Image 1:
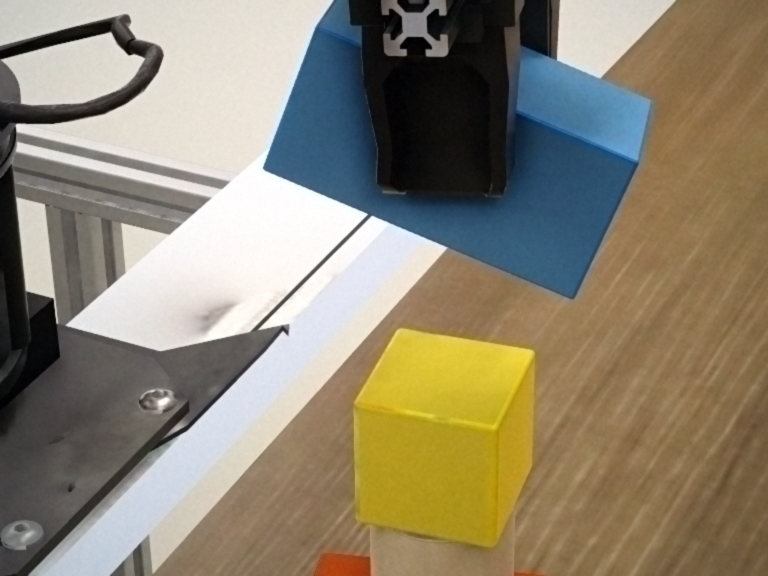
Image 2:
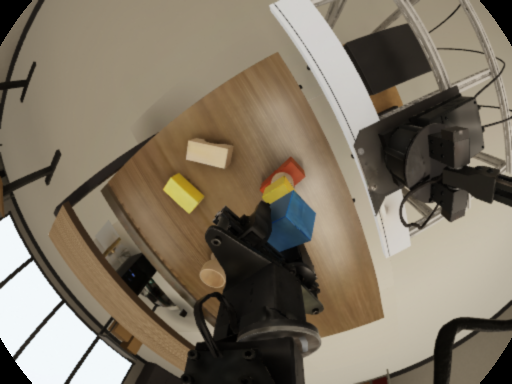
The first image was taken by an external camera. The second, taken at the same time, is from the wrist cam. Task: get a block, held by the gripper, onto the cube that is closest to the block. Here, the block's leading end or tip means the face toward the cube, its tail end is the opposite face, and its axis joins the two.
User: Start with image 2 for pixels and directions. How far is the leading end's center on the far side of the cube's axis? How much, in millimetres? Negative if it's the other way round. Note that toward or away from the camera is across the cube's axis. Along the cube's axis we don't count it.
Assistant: -2.6
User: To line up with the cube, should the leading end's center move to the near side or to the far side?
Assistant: far side
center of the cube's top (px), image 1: [446, 375]
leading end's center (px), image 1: [432, 202]
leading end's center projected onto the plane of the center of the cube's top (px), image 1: [432, 377]
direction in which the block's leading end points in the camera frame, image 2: [0.33, -0.60, 0.73]
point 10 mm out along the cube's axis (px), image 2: [279, 204]
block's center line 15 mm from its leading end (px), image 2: [275, 227]
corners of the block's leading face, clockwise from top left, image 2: [247, 216], [293, 189], [316, 213], [268, 235]
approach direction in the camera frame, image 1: [0.01, 0.85, 0.52]
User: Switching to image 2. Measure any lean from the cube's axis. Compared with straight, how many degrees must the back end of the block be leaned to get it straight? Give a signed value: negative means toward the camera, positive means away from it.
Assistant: -18°
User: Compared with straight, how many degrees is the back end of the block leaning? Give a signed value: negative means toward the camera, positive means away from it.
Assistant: +18°
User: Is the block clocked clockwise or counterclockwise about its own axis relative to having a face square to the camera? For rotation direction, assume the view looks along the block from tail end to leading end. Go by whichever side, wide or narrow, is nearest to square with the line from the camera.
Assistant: clockwise
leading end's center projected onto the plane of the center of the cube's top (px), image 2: [281, 198]
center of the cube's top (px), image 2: [280, 200]
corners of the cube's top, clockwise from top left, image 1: [396, 325], [538, 348], [500, 430], [350, 404]
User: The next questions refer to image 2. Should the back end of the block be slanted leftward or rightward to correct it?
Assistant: It should be slanted rightward.
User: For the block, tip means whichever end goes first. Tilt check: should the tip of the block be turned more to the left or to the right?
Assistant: left
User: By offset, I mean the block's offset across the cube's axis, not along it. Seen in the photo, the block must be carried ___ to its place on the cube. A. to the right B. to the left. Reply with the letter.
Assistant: B
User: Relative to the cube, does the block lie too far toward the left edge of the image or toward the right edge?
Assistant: It lies too far toward the right edge.
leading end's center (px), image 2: [279, 215]
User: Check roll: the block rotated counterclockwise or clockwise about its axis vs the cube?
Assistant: counterclockwise
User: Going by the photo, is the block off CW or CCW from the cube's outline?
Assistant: It's off 5° CCW.
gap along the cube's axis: 39.2 mm
